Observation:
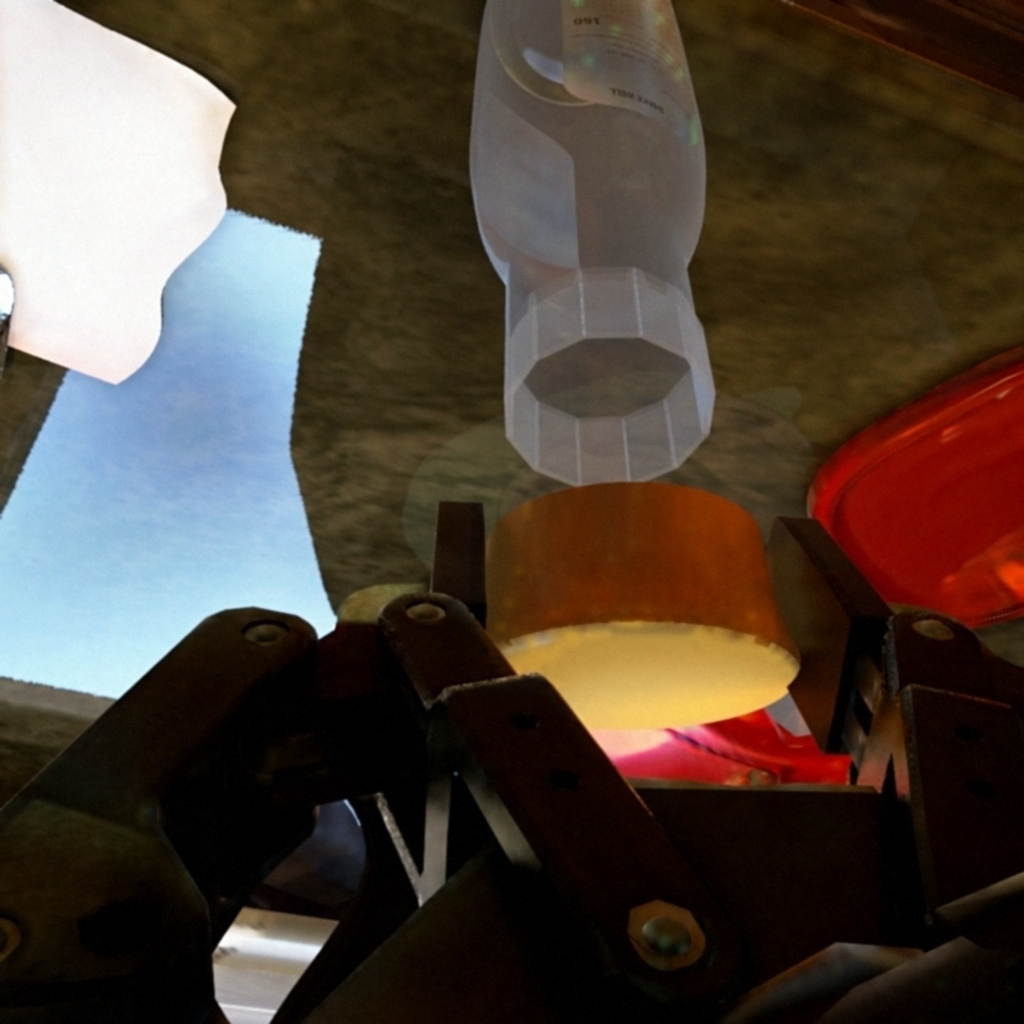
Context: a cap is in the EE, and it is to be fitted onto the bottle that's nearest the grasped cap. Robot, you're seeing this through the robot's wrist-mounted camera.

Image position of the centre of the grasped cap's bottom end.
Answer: [622, 547]
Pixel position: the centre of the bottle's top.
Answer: [609, 414]
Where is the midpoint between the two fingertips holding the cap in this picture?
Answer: [619, 556]
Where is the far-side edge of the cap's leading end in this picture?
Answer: [628, 600]
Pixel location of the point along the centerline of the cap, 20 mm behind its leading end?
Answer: [627, 662]
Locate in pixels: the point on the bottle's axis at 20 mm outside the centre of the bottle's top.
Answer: [615, 488]
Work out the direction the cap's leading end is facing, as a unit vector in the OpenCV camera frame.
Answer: [0.01, -0.88, 0.47]
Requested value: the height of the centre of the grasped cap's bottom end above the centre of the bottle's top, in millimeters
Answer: 37.1 mm
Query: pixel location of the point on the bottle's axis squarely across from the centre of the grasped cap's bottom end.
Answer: [621, 561]
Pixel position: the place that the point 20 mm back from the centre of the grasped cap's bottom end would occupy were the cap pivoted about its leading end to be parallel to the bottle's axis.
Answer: [631, 646]
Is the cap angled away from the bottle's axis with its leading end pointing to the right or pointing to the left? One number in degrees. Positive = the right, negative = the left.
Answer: 2
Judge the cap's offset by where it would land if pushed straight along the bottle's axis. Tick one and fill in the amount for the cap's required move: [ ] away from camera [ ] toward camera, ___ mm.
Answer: Away from camera, 3.4 mm
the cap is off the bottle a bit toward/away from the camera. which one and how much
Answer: toward, 3.4 mm
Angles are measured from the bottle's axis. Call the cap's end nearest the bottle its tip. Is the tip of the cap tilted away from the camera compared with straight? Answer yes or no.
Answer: no
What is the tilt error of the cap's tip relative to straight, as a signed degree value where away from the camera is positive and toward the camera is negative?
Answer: -15°
